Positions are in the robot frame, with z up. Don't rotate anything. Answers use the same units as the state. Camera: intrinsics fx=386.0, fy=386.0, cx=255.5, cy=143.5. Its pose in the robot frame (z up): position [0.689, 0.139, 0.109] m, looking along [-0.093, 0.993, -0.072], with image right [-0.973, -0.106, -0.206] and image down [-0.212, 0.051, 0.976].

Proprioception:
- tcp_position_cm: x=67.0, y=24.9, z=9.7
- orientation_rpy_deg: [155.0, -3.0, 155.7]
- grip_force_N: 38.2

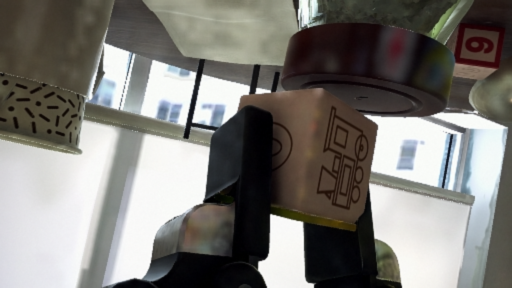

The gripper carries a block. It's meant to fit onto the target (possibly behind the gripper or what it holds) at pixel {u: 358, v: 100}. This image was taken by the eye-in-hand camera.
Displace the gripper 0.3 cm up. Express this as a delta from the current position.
x=0.0, y=0.0, z=0.3
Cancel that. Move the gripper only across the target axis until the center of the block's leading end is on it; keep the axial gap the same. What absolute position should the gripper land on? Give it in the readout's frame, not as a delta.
x=65.7, y=24.8, z=9.7
